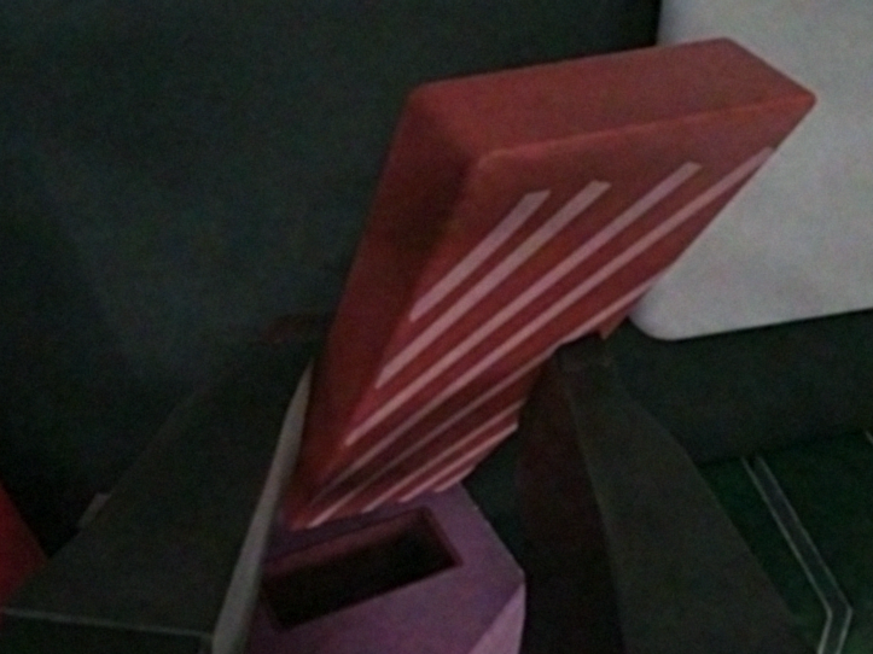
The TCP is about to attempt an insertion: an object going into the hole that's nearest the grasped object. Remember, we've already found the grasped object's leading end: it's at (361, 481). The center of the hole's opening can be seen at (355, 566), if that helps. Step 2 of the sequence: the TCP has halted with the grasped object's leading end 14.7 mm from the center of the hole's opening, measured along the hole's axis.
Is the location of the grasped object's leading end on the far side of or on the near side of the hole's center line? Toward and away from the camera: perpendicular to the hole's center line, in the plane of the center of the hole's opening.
far side
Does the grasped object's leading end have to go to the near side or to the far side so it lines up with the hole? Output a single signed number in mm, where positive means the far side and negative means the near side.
-3.3
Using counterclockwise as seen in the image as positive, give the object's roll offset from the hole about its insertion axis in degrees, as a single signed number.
-2
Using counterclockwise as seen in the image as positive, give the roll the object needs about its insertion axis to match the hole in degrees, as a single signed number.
2
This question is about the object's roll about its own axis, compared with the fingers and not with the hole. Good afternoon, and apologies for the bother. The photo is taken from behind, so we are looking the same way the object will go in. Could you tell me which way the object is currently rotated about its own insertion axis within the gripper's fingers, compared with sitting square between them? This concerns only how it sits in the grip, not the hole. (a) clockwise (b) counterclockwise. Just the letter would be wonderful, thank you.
b
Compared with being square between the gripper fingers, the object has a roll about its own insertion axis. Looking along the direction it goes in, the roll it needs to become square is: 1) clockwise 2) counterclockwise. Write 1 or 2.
1
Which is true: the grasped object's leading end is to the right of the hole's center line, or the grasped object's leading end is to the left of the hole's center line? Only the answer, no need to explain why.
right
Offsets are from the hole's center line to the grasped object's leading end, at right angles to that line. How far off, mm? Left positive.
-1.5 mm
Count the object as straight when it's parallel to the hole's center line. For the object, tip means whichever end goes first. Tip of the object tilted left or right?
Left
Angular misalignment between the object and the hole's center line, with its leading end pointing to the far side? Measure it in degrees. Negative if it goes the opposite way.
26
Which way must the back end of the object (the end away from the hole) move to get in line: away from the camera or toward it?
Away from the camera
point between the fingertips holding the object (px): (429, 331)
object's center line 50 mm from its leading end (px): (476, 310)
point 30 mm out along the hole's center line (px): (347, 416)
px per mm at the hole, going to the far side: 5.4
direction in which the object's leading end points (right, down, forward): [-0.17, 0.32, 0.93]
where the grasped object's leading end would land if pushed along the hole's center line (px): (364, 548)
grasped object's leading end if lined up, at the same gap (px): (351, 499)
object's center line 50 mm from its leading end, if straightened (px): (348, 140)
